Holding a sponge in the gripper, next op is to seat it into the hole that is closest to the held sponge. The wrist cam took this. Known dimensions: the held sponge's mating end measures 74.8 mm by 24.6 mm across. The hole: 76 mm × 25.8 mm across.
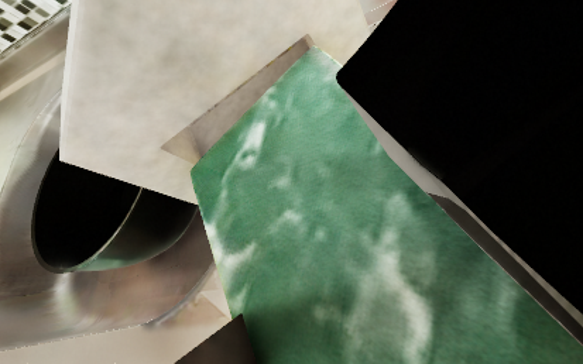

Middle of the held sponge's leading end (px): (266, 121)
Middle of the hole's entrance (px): (249, 107)
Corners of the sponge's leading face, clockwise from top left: (311, 42), (340, 76), (229, 185), (187, 168)
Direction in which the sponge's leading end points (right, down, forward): [-0.46, -0.60, 0.66]
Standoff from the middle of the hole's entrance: 6.0 mm
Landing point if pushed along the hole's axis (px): (261, 112)
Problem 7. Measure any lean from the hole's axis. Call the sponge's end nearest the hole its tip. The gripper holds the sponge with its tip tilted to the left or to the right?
The tip is tilted to the left.
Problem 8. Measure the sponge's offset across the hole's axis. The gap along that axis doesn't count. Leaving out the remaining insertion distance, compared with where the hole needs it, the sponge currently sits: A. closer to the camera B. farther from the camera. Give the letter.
B
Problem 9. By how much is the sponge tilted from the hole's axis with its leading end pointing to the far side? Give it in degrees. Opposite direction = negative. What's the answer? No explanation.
7
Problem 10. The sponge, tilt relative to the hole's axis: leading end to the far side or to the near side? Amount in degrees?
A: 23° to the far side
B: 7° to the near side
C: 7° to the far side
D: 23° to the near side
C
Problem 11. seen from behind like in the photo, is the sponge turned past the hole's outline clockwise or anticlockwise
anticlockwise
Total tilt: 8°
